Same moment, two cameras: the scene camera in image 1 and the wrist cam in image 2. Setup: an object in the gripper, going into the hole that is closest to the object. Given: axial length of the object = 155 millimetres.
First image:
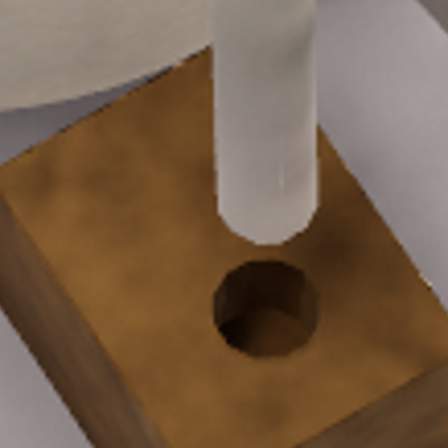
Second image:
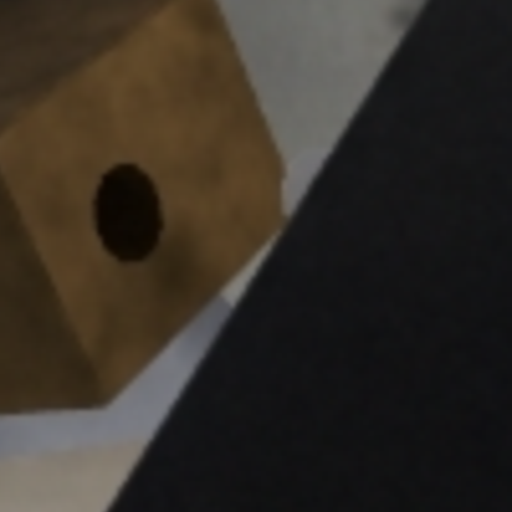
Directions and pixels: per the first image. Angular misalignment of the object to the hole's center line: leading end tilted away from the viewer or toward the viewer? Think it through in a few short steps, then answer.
Leading end at [267, 205]
30 mm back along its center line: [263, 29]
If it were straight, that would be at [277, 45]
The difference has a component of 15.6 px away from the viewer
At about 12.21 px/mm, that's 15.6 / 12.21 = 1.3 mm
Its back end leans asin(1.3 / 30) = 2° that way, so its leading end points toward the viewer
Answer: Toward
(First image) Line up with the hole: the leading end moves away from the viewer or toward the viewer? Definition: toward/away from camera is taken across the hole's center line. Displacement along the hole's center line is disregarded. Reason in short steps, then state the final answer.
The first image: leading end at [267, 205], hole at [266, 309]
The second image: leading end at [301, 198], hole at [128, 213]
Let g be the gap along the axis, d the offset away from the first image's camera, and s the offset to the right in the first image
s ≈ -0.4 mm
In the first image it looks 8.0 mm out along the axis: 0.39 g + 0.92 d = 8.0
In the second image it looks 13.0 mm out along the axis: 0.8 g + 0.59 d - 0.09 s = 13.0
Solving: g = 14.2 mm, d = 2.7 mm
Answer: Toward
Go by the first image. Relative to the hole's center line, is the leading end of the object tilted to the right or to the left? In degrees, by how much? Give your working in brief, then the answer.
Leading end at [267, 205]
30 mm back along its center line: [263, 29]
If it were straight, that would be at [277, 45]
The difference has a component of 15.7 px to the left
At about 13.36 px/mm, that's 15.7 / 13.36 = 1.2 mm
Its back end leans asin(1.2 / 30) = 2° that way, so its leading end points to the right
Answer: 2 deg right
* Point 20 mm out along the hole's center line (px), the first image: [272, 207]
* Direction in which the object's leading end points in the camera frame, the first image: [0.11, 0.43, 0.90]
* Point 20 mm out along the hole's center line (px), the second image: [345, 195]
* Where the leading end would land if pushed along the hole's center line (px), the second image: [149, 211]
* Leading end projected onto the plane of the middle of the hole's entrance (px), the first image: [262, 277]
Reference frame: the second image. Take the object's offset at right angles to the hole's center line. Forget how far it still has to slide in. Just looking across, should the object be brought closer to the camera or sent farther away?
closer
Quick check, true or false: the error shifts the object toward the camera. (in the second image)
False
